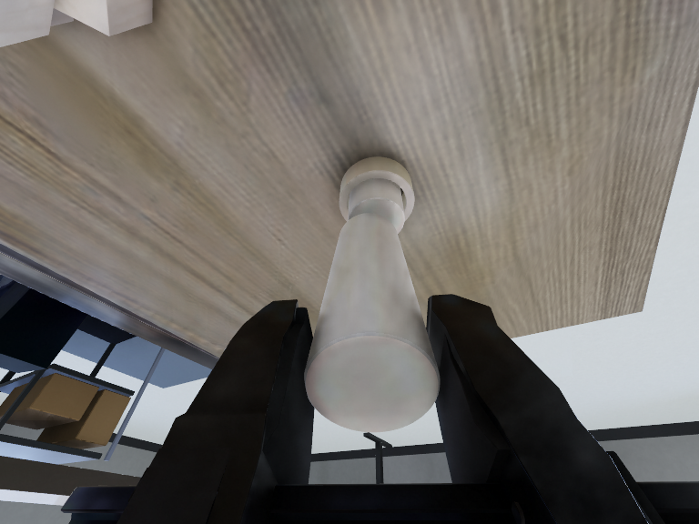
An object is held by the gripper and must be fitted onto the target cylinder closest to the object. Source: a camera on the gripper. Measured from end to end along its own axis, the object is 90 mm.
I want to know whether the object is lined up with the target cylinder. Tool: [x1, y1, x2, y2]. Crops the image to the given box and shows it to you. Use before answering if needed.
[180, 164, 540, 524]
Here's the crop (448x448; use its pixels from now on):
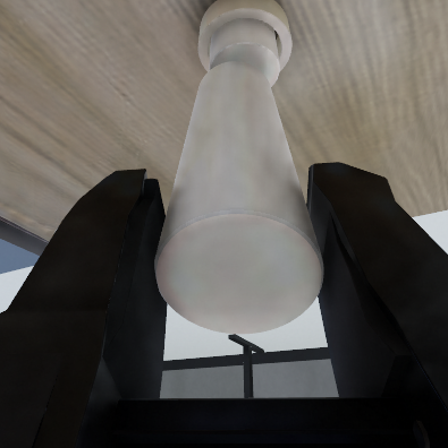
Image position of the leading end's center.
[234, 97]
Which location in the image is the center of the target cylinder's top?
[244, 72]
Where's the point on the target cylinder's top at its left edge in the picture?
[208, 74]
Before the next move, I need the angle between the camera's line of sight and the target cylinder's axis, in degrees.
39 degrees
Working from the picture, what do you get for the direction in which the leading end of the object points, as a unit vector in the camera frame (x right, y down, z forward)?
[0.05, -0.42, 0.91]
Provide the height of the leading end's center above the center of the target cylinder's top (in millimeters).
9.7 mm
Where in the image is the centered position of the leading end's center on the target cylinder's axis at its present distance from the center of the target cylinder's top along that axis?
[245, 88]
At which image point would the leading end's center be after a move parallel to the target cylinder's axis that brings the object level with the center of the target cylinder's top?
[234, 81]
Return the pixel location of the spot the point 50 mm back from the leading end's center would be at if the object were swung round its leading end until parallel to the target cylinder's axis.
[236, 208]
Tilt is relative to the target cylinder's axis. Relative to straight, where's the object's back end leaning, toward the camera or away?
It's leaning toward the camera.
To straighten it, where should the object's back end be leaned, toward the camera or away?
It should be leaned away from the camera.
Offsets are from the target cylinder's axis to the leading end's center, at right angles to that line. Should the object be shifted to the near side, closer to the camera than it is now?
Yes
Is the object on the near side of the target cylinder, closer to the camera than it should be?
No
